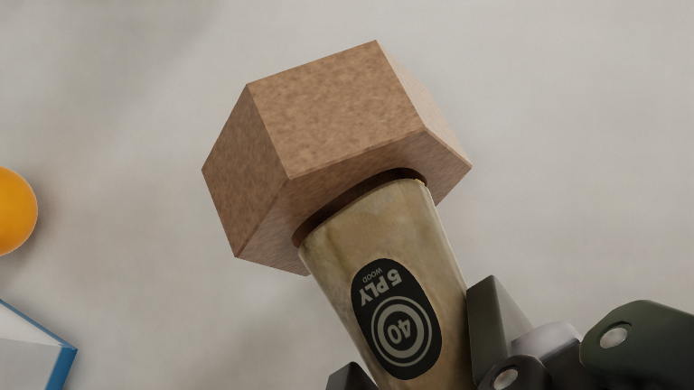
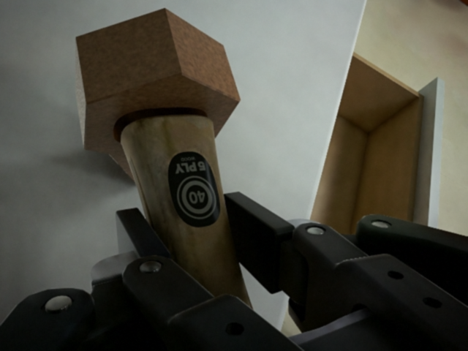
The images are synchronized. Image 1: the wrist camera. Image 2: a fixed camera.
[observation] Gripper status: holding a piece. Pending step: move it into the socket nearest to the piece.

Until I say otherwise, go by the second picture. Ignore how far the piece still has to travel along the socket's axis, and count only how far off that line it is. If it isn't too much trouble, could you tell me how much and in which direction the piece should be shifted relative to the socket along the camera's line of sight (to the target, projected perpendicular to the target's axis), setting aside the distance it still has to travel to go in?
2.5 mm away from the camera
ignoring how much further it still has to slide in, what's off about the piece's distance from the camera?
it's too close
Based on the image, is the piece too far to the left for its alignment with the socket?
No
